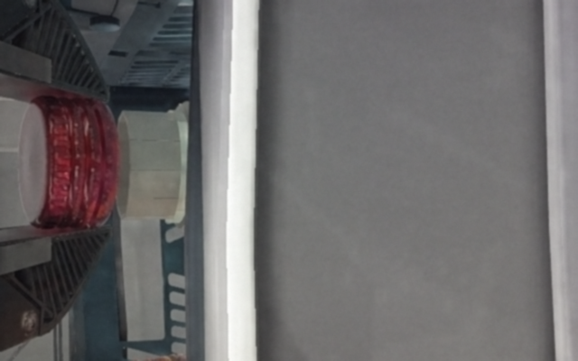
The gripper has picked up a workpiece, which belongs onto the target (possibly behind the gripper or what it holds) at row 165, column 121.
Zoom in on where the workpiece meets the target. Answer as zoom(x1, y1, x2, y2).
zoom(0, 60, 210, 270)
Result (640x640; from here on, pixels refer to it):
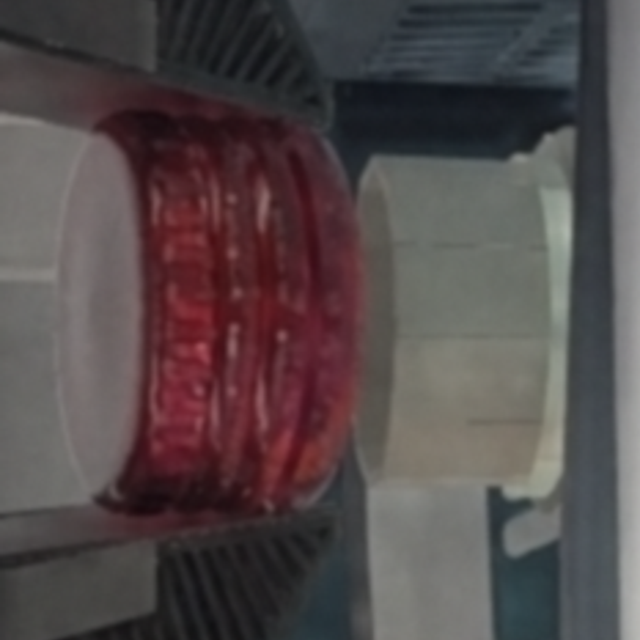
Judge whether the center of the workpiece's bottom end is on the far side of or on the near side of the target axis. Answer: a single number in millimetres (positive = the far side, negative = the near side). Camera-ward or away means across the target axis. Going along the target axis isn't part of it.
-0.2
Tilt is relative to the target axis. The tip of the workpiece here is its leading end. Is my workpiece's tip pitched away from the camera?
Yes.
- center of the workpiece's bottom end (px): [301, 317]
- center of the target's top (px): [369, 323]
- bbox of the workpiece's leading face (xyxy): [238, 122, 373, 511]
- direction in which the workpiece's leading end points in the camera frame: [0.80, 0.00, 0.60]
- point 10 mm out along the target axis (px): [264, 322]
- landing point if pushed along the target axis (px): [370, 318]
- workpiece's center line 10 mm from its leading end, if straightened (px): [192, 316]
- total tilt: 13°
